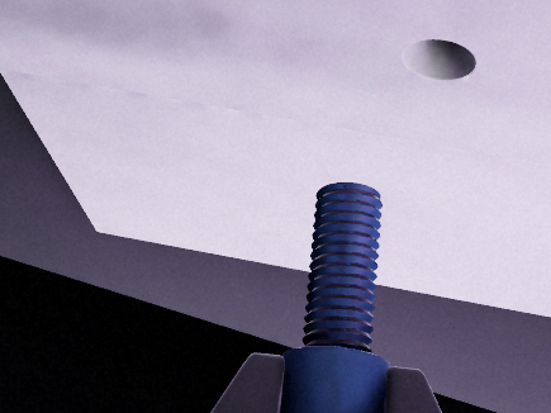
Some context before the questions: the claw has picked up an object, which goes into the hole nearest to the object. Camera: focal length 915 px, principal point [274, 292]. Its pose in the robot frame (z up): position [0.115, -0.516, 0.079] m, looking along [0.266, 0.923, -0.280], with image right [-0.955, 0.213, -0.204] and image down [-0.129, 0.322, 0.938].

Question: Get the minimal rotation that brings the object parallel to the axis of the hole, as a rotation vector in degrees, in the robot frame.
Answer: [1, 6, 0]
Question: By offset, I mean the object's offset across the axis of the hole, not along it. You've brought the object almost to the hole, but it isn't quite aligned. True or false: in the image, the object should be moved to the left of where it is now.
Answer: False
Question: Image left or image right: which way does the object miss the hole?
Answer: Image left
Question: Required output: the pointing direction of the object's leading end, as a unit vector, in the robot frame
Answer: [0.10, -0.02, -0.99]
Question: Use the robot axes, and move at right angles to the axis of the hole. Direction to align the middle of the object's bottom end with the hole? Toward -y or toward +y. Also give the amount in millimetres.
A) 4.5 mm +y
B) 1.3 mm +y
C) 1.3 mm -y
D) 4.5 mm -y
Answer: B
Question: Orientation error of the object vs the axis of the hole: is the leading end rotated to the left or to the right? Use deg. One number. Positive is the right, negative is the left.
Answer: -6
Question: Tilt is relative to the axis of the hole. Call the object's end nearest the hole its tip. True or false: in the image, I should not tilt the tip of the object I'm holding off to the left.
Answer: True
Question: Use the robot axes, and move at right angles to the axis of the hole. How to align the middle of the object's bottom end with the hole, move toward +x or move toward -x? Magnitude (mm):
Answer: -x, 7.5 mm
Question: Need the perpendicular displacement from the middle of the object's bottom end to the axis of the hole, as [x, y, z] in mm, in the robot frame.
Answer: [-7.5, 1.3, 0.0]
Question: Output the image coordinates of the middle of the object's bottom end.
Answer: [349, 195]
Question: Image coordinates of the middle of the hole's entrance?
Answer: [438, 61]
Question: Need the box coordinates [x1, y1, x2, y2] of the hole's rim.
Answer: [403, 40, 474, 80]
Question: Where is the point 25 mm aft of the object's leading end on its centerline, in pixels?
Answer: [332, 403]
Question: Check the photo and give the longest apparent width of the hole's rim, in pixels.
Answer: 72 px
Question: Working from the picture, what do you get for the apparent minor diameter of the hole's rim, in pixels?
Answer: 39 px
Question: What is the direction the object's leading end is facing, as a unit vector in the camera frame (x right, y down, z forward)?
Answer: [0.10, -0.95, 0.29]
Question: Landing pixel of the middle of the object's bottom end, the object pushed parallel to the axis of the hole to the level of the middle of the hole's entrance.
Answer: [378, 51]
